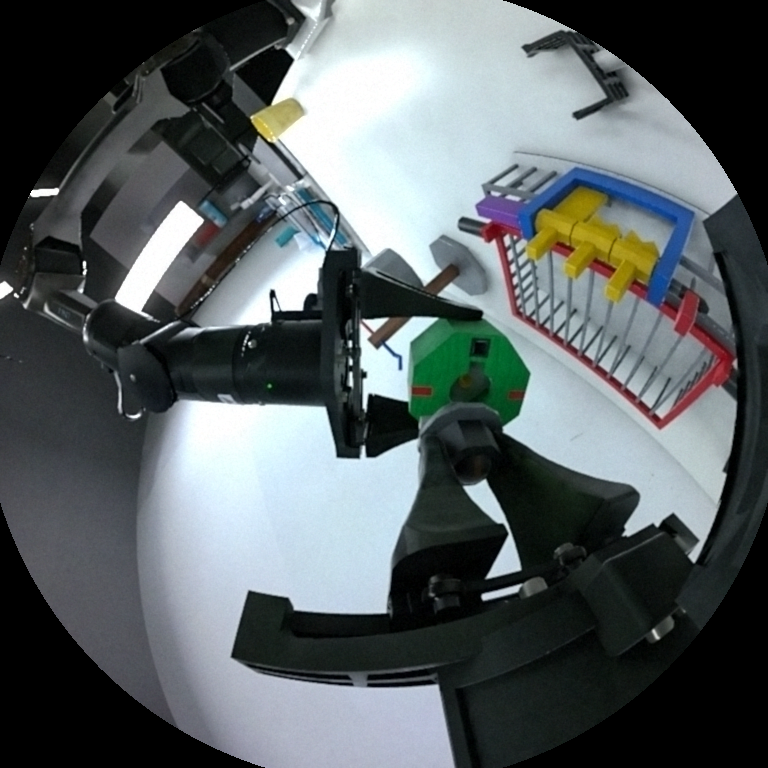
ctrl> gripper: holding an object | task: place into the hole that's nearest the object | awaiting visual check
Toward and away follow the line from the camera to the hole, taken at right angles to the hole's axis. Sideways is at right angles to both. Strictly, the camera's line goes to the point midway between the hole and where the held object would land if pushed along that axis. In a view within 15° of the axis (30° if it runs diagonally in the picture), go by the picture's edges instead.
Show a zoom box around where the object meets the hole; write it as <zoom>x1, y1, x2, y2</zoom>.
<zoom>350, 290, 540, 480</zoom>
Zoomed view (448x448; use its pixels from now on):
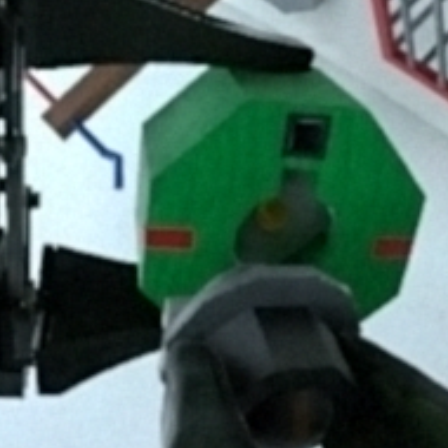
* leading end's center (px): (244, 304)
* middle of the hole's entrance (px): (286, 244)
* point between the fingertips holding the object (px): (263, 377)
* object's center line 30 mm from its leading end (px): (284, 411)
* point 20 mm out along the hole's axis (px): (309, 290)
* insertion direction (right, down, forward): [0.04, -0.44, 0.90]
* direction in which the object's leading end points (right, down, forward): [-0.06, -0.54, 0.84]
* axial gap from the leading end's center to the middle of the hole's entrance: 15.3 mm
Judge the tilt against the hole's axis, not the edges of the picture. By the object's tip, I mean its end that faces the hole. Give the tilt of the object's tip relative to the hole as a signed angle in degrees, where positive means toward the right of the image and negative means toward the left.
-2.0°
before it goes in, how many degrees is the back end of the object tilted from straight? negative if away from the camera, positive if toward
-8.5°
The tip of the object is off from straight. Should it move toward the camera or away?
away
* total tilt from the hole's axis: 8.7°
